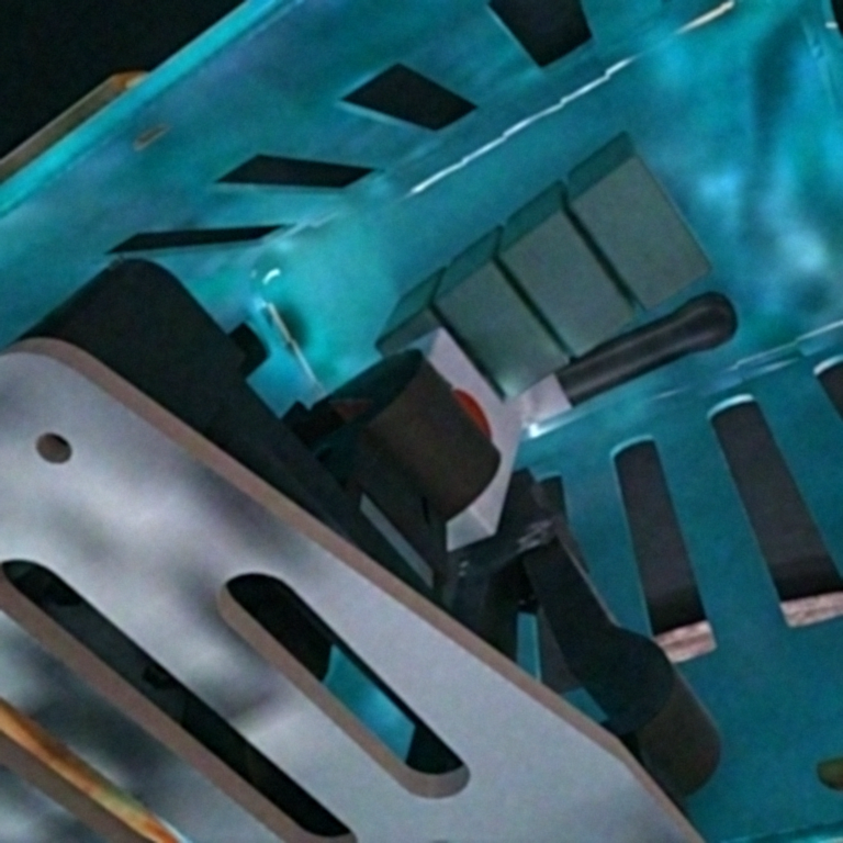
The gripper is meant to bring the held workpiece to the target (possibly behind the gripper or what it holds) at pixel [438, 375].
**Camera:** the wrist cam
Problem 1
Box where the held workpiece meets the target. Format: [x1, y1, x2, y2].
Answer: [320, 120, 660, 460]
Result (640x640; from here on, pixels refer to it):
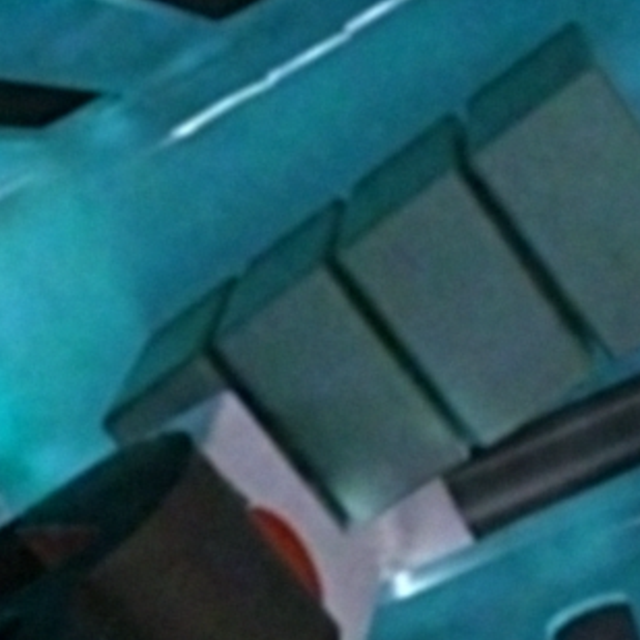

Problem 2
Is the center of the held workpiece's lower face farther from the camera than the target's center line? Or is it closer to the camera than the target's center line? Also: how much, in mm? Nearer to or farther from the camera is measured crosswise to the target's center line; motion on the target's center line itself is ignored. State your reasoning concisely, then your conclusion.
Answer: Leading end at x=249, y=516, target at x=222, y=481
Gap along the axis ≈ 16.6 mm
Pushed straight on, it lands at x=263, y=466
Its miss has a component of 26.1 px closer to the camera
Scale that way ≈ 6.2 px/mm
Offset = 26.1 / 6.2 = 4.2 mm
Final answer: Closer, 4.2 mm

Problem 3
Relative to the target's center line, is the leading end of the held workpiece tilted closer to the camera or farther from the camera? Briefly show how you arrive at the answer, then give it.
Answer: Leading end at x=249, y=516
10 mm back along its center line: x=232, y=559
If it were straight, that would be at x=239, y=549
The difference has a component of 12.1 px farther from the camera
At about 6.75 px/mm, that's 12.1 / 6.75 = 1.8 mm
Its back end leans asin(1.8 / 10) = 10° that way, so its leading end points closer to the camera
Final answer: Closer

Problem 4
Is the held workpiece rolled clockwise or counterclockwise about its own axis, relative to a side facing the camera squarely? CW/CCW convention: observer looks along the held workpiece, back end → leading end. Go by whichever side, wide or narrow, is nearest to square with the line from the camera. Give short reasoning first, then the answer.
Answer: Across its leading end, its midline runs from x=170, y=419 to x=324, y=607
Square to the camera, that would run from x=129, y=469 to x=370, y=563
So it's rolled about 35° clockwise
Final answer: Clockwise

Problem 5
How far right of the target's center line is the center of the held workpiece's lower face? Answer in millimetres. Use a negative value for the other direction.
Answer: 5.1

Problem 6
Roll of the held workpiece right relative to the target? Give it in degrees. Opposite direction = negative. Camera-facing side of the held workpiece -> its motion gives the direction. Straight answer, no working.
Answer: 3

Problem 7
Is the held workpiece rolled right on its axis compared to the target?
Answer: Yes

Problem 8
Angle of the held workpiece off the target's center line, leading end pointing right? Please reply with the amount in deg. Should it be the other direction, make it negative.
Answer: 3
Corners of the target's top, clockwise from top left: x=94, y=425, x=198, y=349, x=350, y=536, x=245, y=602
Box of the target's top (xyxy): [94, 349, 350, 602]
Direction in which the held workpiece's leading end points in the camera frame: [0.25, -0.59, 0.77]
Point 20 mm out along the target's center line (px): x=202, y=542
